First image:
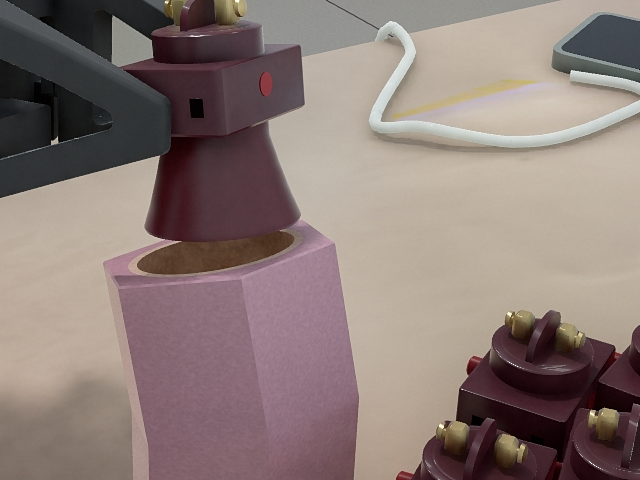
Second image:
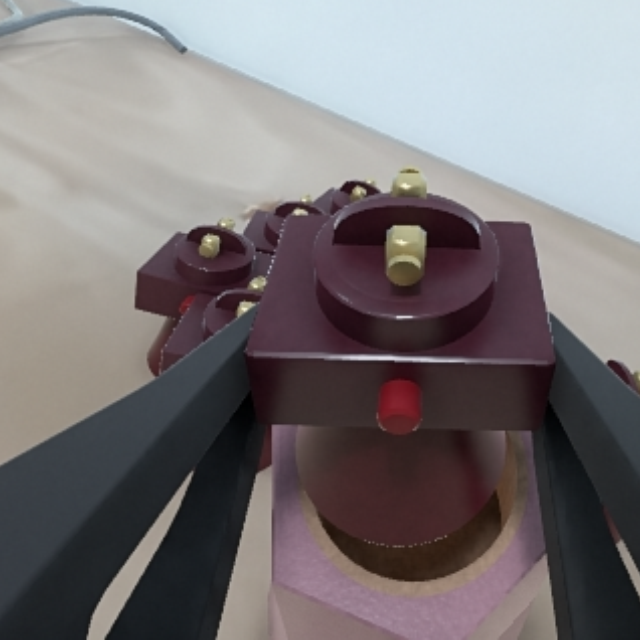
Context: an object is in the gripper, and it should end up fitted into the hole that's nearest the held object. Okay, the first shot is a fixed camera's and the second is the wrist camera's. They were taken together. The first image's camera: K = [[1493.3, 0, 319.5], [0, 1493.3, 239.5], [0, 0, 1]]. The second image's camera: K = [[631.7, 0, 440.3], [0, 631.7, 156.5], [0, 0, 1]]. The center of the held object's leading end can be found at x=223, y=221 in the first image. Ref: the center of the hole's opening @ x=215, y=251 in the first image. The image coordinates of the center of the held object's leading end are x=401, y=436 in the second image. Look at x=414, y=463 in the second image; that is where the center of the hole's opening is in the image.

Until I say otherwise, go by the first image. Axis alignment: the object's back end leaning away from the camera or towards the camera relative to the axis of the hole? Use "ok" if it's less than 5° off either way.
ok
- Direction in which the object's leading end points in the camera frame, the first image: [0.07, 0.97, 0.25]
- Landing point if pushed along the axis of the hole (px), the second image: x=400, y=453
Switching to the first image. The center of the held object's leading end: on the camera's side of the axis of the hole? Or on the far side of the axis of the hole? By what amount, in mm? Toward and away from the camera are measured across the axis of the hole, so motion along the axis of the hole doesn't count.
1.6 mm to the far side
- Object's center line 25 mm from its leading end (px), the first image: x=215, y=134
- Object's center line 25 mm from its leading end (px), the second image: x=403, y=361
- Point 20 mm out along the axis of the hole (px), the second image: x=419, y=416
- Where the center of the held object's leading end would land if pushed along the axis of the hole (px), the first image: x=227, y=247
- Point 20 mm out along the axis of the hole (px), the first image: x=203, y=182
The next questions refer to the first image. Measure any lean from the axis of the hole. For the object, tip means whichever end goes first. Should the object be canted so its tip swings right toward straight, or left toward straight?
Right
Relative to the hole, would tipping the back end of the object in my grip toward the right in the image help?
No
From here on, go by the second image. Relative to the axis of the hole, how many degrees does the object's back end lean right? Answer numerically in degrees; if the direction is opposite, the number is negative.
-1
